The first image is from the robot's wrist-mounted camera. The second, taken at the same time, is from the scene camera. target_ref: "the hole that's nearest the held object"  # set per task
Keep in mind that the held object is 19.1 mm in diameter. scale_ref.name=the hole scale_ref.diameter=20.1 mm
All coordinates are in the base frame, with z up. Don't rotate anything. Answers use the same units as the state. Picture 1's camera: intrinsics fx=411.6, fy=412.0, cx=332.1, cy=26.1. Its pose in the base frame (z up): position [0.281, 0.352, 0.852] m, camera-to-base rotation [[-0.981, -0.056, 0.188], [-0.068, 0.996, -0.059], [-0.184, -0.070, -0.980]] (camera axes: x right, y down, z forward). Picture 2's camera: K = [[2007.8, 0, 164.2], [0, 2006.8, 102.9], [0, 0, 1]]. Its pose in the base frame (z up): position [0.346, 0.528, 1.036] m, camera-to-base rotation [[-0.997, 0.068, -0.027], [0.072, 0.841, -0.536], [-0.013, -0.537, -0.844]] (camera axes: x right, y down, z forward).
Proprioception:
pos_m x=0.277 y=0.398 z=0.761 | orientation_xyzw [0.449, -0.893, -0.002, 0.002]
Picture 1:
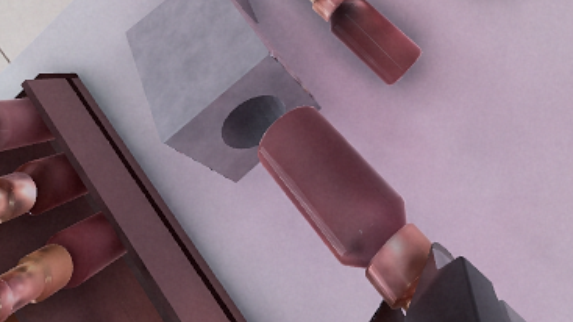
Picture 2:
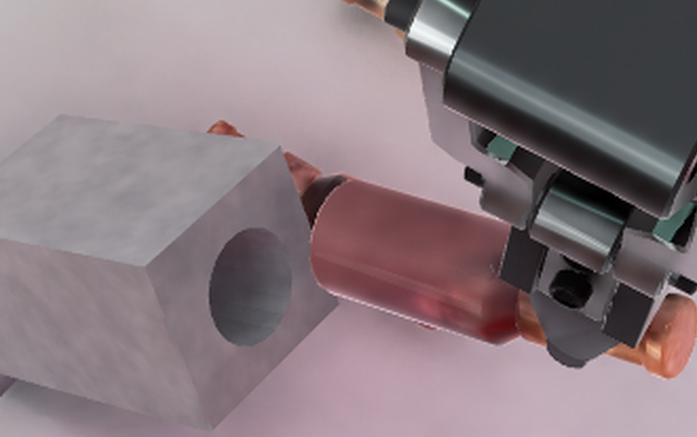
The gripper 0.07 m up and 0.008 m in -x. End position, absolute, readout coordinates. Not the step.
x=0.269 y=0.398 z=0.831

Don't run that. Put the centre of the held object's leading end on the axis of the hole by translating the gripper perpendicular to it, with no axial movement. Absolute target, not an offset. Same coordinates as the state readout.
x=0.280 y=0.408 z=0.756
